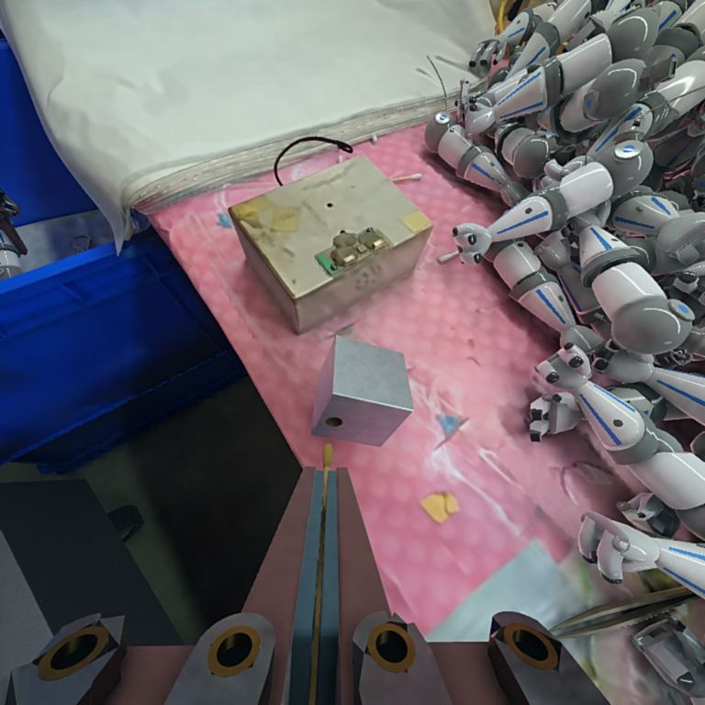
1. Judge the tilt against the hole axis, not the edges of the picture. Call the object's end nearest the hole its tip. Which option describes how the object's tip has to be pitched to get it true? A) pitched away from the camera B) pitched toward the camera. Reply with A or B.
B

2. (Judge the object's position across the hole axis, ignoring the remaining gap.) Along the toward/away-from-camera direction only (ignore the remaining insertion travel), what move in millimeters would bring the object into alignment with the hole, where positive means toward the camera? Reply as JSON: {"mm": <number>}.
{"mm": -5.7}

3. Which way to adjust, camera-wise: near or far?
Far.

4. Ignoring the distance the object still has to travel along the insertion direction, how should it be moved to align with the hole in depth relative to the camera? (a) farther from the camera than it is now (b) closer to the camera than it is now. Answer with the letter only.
a

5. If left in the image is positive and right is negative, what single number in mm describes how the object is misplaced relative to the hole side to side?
+2.2 mm

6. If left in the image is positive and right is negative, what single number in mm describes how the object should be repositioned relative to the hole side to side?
-2.2 mm
